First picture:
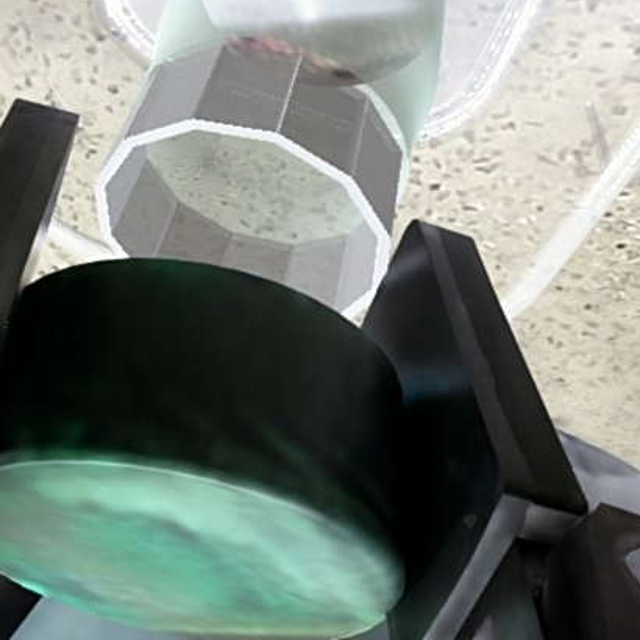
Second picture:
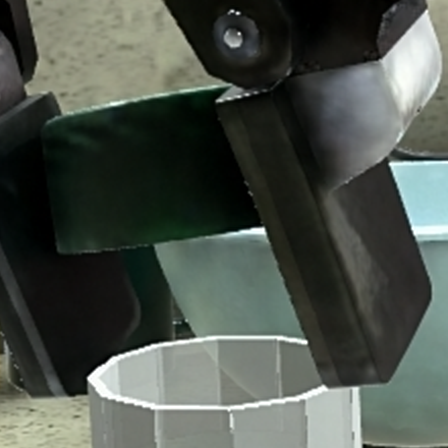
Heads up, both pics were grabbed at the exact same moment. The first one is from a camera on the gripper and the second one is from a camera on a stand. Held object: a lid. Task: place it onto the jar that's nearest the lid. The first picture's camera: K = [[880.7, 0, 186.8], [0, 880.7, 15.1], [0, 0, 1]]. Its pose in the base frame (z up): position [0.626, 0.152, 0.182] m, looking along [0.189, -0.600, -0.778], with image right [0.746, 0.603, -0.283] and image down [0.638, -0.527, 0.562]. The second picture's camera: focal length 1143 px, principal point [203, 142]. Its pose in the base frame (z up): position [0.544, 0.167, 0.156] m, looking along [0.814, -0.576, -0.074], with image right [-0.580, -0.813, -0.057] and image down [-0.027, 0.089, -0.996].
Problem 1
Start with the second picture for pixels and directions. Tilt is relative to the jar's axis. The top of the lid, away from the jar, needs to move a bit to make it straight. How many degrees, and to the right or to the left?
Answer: 6° to the right

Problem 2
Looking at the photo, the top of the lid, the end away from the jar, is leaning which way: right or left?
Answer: left

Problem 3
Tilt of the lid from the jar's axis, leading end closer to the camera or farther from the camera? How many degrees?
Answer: 6° closer

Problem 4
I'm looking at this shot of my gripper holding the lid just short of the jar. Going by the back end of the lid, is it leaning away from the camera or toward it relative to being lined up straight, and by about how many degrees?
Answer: Away from the camera, 6°

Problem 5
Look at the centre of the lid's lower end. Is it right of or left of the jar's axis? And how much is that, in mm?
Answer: 0.3 mm left

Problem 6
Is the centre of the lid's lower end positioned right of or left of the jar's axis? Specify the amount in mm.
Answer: 0.3 mm left
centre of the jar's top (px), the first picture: [236, 237]
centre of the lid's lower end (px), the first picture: [194, 377]
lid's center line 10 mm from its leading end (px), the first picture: [178, 479]
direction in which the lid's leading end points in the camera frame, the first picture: [0.16, -0.64, 0.75]
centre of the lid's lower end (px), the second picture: [212, 230]
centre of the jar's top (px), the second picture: [222, 368]
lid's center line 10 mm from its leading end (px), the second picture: [200, 156]
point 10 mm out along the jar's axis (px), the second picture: [218, 295]
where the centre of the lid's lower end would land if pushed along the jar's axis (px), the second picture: [220, 369]
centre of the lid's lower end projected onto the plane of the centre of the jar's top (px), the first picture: [238, 236]

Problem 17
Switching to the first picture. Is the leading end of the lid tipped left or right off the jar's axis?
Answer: left

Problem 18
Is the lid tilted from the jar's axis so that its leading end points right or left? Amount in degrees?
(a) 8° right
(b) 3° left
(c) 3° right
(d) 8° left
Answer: d
